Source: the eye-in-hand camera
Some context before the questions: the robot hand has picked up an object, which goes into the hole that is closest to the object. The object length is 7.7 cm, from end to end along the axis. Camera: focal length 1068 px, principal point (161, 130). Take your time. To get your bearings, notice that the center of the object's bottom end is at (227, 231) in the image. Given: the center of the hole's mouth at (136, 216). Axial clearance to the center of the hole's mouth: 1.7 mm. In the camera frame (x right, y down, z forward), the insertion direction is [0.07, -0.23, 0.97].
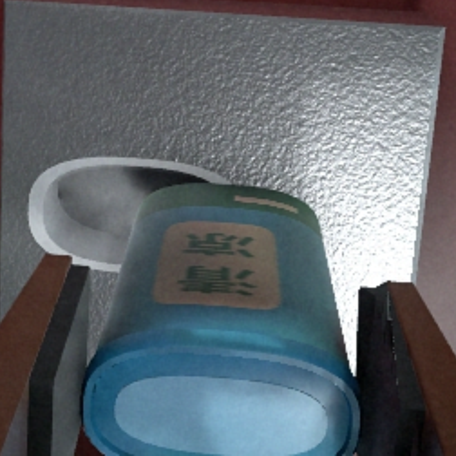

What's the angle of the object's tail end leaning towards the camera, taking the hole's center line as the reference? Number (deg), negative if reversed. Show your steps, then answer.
Leading end at (227, 231)
50 mm back along its center line: (223, 334)
If it were straight, that would be at (224, 328)
The difference has a component of 6.5 px farther from the camera
At about 5.63 px/mm, that's 6.5 / 5.63 = 1.2 mm
Its tail end leans asin(1.2 / 50) = 1° that way, so its leading end points closer to the camera
=> -1

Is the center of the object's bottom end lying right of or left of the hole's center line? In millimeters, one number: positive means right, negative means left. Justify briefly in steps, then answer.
Leading end at (227, 231), hole at (136, 216)
Gap along the axis ≈ 1.7 mm
Pushed straight in, it lands at (227, 229)
Its miss has a component of 91.5 px right
Scale that way ≈ 4.7 px/mm
Offset = 91.5 / 4.7 = 19.5 mm
=> 19.5

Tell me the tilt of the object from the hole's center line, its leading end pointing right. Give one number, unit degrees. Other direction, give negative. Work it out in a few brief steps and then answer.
Leading end at (227, 231)
50 mm back along its center line: (223, 334)
If it were straight, that would be at (224, 328)
The difference has a component of 0.1 px right
At about 6.06 px/mm, that's 0.1 / 6.06 = 0.0 mm
Its tail end leans asin(0.0 / 50) = 0° that way
=> 0
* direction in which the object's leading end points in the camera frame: [0.07, -0.25, 0.97]
